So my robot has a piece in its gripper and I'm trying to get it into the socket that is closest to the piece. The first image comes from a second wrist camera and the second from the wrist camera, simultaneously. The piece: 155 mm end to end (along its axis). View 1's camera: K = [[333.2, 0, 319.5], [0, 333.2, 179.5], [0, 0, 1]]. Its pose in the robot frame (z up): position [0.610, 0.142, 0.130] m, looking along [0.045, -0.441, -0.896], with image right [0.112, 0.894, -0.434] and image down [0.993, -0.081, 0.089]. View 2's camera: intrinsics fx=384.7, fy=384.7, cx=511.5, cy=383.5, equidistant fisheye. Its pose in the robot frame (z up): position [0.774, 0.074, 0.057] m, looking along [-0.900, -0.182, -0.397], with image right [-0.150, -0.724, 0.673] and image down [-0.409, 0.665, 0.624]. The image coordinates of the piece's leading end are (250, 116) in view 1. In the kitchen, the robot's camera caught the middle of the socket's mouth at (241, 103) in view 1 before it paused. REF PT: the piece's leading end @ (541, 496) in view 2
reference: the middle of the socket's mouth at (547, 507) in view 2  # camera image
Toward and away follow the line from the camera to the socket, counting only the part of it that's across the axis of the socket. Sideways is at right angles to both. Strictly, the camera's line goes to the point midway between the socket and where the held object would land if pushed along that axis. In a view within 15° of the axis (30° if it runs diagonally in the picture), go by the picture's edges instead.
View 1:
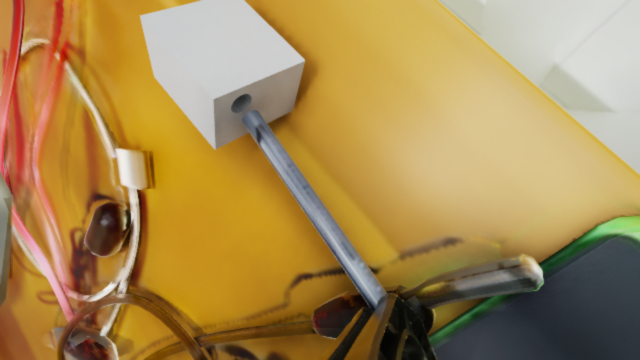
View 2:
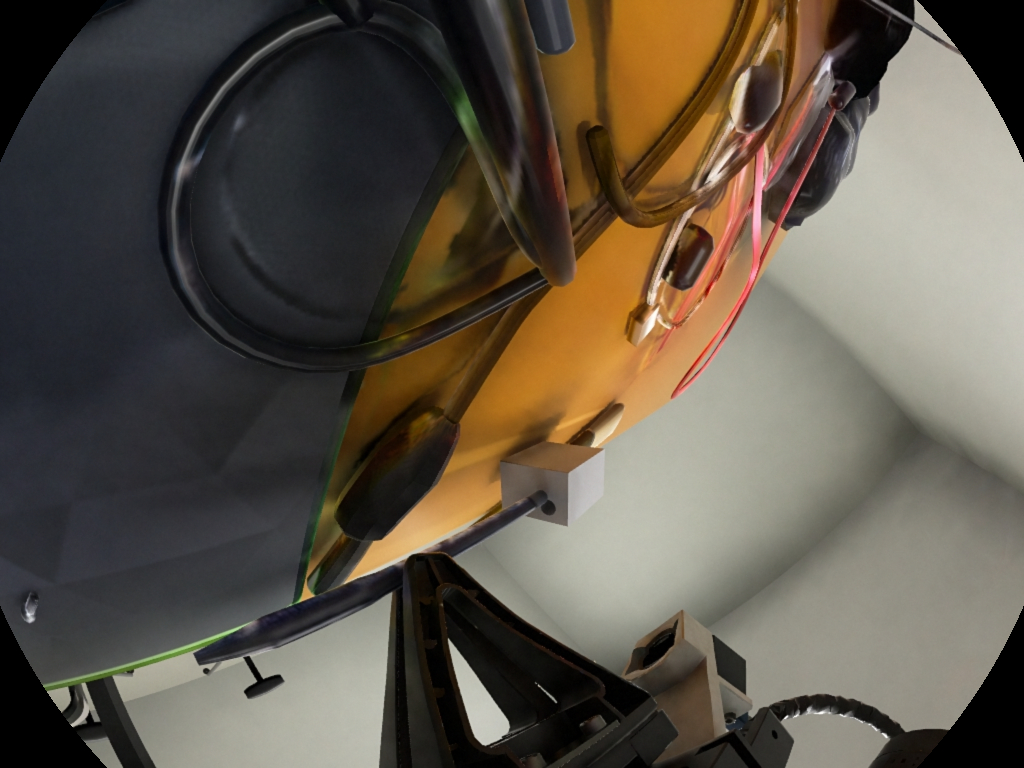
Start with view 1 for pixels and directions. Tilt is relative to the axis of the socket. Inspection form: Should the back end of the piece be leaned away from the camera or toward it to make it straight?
The back end should be leaned 2° toward the camera.
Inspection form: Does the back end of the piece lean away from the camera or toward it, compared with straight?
The back end leans 2° away from the camera.
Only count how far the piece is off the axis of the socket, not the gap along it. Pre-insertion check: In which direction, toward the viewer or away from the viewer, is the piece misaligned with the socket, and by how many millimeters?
Away from the viewer, 6.5 mm
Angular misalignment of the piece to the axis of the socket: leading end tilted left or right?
right
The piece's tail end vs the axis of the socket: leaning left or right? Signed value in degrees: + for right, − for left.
-6
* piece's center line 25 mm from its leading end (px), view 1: (287, 170)
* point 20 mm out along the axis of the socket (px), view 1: (276, 142)
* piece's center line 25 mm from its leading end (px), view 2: (514, 512)
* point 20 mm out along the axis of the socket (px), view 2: (525, 523)
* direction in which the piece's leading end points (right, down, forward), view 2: [0.51, -0.02, 0.86]
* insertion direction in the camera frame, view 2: [0.58, -0.11, 0.81]
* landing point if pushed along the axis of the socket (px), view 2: (543, 495)
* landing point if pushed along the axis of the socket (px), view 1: (246, 112)
